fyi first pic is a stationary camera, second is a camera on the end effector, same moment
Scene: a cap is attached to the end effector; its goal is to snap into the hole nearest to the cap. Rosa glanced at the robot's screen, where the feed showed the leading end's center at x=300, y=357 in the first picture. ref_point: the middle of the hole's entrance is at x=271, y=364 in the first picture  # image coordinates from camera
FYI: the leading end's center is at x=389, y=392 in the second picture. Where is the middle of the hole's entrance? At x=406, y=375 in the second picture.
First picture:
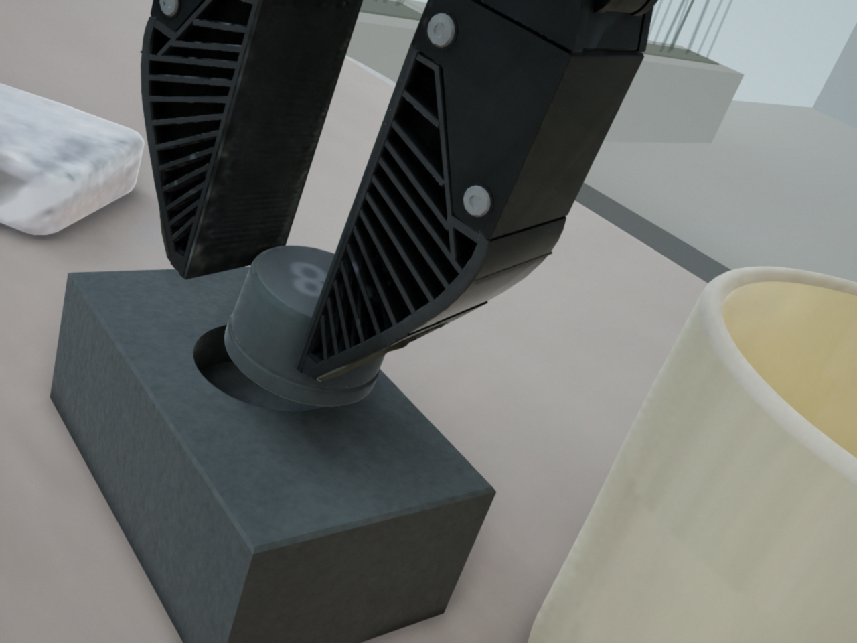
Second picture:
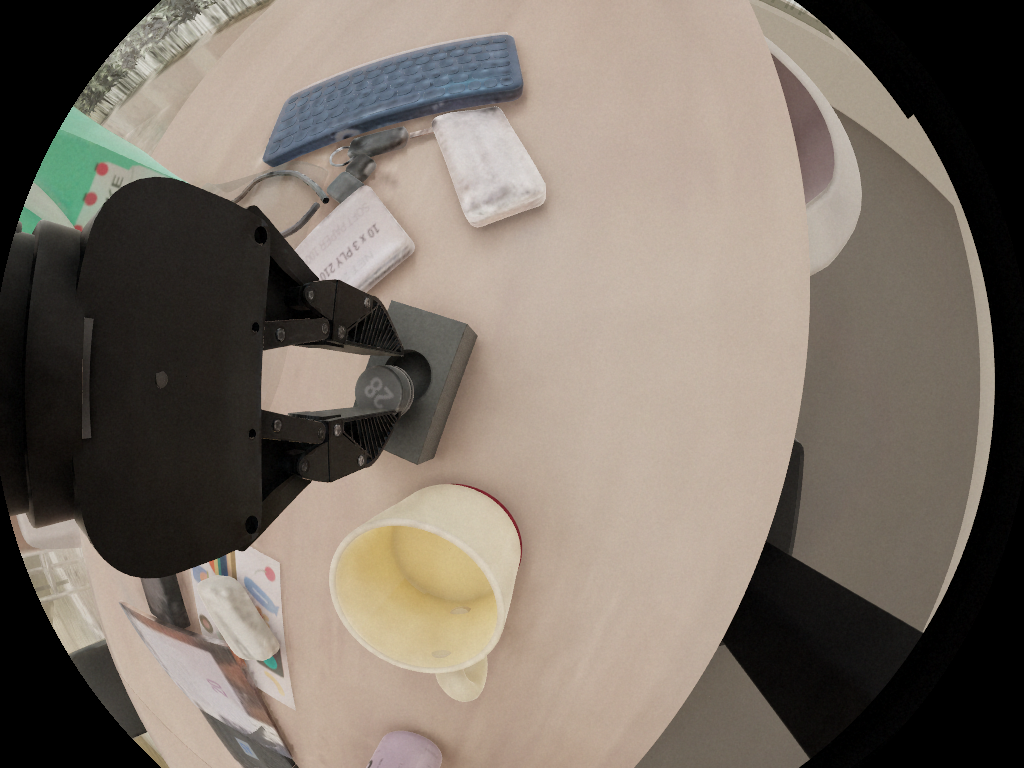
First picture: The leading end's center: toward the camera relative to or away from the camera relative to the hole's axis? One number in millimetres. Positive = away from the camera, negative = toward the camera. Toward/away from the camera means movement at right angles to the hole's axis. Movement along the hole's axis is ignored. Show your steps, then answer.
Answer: The first picture: leading end at x=300, y=357, hole at x=271, y=364
The second picture: leading end at x=389, y=392, hole at x=406, y=375
Let g be the gap along the axis, d the offset away from the first picture's camera, and s the offset to the right in the first picture
s ≈ 5.3 mm
In the first picture it looks 2.8 mm out along the axis: 0.85 g + 0.53 d - 0.01 s = 2.8
In the second picture it looks 6.9 mm out along the axis: 0.39 g - 0.63 d - 0.68 s = 6.9
Solving: g = 9.9 mm, d = -10.5 mm
Answer: -10.5
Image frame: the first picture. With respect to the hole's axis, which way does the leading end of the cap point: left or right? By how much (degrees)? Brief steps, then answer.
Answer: Leading end at x=300, y=357
10 mm back along its center line: x=316, y=315
If it were straight, that would be at x=313, y=313
The difference has a component of 3.9 px right
At about 5.28 px/mm, that's 3.9 / 5.28 = 0.7 mm
Its tail end leans asin(0.7 / 10) = 4° that way, so its leading end points left
Answer: left, 4°
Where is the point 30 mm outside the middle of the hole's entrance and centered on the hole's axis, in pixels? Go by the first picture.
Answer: x=305, y=237
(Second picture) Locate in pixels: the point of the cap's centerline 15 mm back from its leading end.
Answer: x=379, y=392
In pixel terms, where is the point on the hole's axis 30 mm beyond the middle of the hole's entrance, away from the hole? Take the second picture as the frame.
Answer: x=385, y=370
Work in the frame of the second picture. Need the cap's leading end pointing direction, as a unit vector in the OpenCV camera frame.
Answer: [0.07, 0.00, 1.00]
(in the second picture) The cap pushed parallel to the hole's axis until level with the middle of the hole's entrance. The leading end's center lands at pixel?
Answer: x=396, y=392
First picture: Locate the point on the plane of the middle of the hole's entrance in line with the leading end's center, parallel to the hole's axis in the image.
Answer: x=289, y=398
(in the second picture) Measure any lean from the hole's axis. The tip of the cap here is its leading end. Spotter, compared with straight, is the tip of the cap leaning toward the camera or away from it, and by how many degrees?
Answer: Away from the camera, 2°
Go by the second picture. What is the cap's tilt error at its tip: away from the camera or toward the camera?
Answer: The tip is off by 2° away from the camera.
